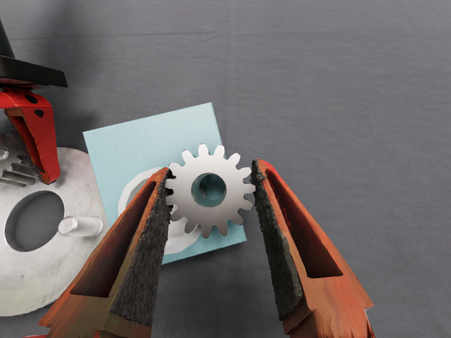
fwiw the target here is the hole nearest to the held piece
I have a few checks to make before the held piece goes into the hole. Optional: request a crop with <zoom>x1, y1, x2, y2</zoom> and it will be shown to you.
<zoom>100, 60, 370, 330</zoom>
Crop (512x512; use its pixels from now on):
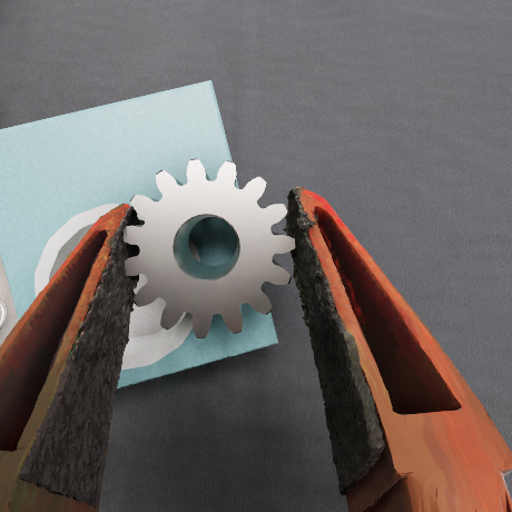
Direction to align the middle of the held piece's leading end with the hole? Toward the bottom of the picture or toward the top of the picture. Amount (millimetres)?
15 mm down
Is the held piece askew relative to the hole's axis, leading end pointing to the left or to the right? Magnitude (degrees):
3 degrees right
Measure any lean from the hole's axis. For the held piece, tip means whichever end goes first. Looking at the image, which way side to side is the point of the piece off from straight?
Right
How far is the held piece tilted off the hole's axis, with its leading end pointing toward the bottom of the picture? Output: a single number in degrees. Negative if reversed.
3
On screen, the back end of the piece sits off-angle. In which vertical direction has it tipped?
Up
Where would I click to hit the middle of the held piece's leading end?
(213, 241)
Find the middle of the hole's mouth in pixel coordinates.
(120, 287)
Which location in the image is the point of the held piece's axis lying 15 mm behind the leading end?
(209, 244)
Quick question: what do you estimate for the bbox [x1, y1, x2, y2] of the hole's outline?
[49, 217, 191, 355]
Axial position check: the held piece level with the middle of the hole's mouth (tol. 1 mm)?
no
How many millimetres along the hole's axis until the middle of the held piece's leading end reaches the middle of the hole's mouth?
7 mm
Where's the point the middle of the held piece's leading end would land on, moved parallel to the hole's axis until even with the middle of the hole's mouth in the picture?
(213, 238)
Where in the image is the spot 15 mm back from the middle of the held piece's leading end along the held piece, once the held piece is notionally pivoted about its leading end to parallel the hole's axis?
(212, 247)
